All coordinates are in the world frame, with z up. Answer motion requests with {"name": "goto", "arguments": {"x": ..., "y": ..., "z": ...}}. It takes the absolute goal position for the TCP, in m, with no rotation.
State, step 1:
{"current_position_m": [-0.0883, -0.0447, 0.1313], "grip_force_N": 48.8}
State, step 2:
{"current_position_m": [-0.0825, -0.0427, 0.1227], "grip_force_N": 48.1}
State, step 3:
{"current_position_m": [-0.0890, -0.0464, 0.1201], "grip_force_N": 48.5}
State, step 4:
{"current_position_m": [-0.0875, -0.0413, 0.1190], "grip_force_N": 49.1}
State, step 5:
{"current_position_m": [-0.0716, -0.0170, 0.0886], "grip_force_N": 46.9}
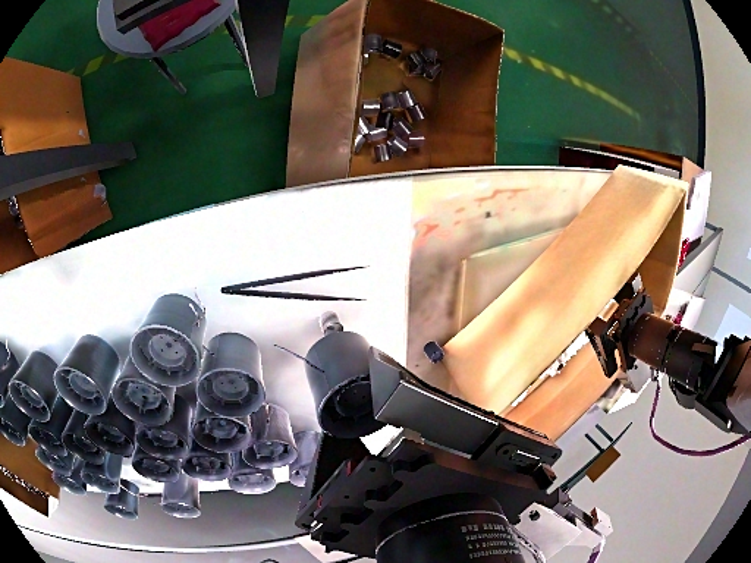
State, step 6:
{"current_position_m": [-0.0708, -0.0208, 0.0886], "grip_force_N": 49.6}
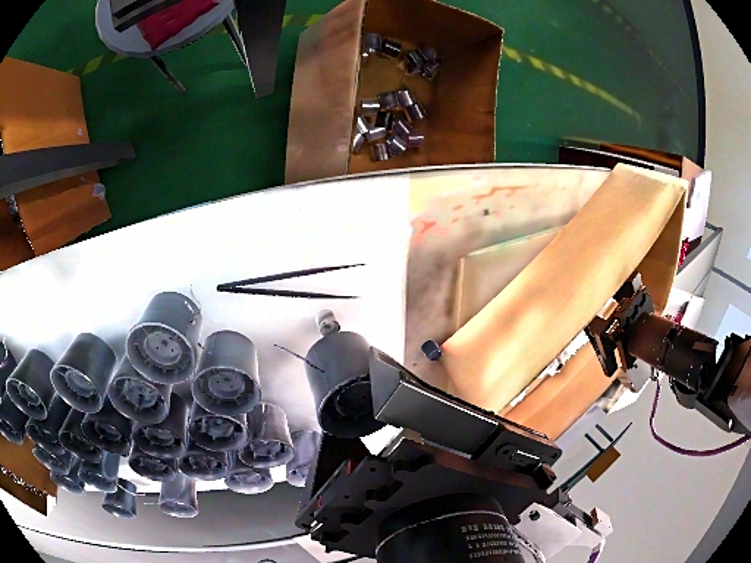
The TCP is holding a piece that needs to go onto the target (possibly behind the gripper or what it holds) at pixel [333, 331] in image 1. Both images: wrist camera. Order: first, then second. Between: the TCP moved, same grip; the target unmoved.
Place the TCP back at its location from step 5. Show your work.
Now at [-0.0708, -0.0208, 0.0886]
Move by [-0.0008, 0.0038, 0.0000]
x: -0.0708 - 0.0008 = -0.0716
y: -0.0208 + 0.0038 = -0.0170
z: 0.0886 + 0.0000 = 0.0886
Answer: {"name": "goto", "arguments": {"x": -0.0716, "y": -0.0170, "z": 0.0886}}
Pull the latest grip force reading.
49.6 N
